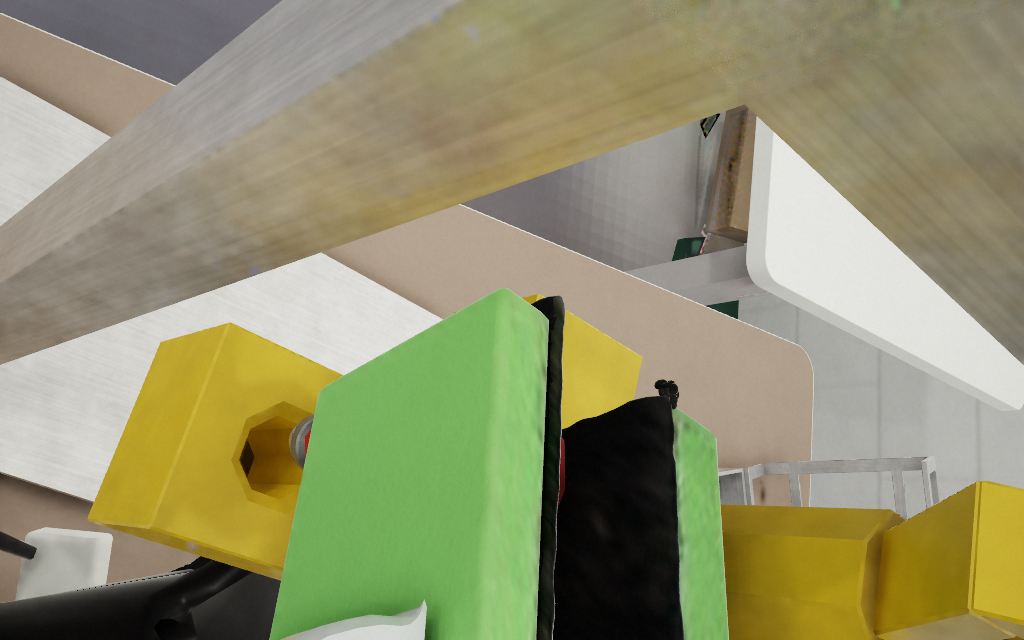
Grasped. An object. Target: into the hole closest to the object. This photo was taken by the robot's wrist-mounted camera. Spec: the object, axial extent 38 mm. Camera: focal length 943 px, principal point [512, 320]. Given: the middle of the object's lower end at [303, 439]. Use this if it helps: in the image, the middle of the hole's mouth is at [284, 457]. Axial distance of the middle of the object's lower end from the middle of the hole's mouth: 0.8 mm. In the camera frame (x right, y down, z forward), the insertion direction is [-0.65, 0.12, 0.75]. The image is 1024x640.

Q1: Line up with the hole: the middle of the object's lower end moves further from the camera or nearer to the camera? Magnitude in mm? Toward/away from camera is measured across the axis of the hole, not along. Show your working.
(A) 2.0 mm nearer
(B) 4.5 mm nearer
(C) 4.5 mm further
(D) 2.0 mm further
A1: Leading end at [303, 439], hole at [284, 457]
Gap along the axis ≈ 0.8 mm
Pushed straight in, it lands at [299, 439]
Its miss has a component of 15.3 px further from the camera
Scale that way ≈ 7.81 px/mm
Offset = 15.3 / 7.81 = 2.0 mm
Answer: A

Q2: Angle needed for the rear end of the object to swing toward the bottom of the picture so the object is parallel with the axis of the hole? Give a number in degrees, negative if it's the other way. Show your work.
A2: Leading end at [303, 439]
10 mm back along its center line: [343, 450]
If it were straight, that would be at [347, 437]
The difference has a component of 13.0 px toward the bottom of the picture
At about 9.28 px/mm, that's 13.0 / 9.28 = 1.4 mm
Its rear end leans asin(1.4 / 10) = 8° that way, so its leading end points toward the top of the picture
Answer: -8

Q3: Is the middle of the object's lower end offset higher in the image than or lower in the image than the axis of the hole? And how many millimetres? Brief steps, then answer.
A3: Leading end at [303, 439], hole at [284, 457]
Gap along the axis ≈ 0.8 mm
Pushed straight in, it lands at [299, 439]
Its miss has a component of 16.9 px toward the top of the picture
Scale that way ≈ 8.65 px/mm
Offset = 16.9 / 8.65 = 2.0 mm
Answer: 2.0 mm higher

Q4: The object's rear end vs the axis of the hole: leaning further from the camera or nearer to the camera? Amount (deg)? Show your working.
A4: Leading end at [303, 439]
10 mm back along its center line: [343, 450]
If it were straight, that would be at [347, 437]
The difference has a component of 4.0 px nearer to the camera
At about 8.04 px/mm, that's 4.0 / 8.04 = 0.5 mm
Its rear end leans asin(0.5 / 10) = 3° that way, so its leading end points further from the camera
Answer: 3 degrees nearer
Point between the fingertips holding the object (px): [509, 416]
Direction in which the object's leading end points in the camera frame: [-0.61, -0.02, 0.79]
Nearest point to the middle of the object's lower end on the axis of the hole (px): [287, 457]
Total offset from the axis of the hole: 2.8 mm
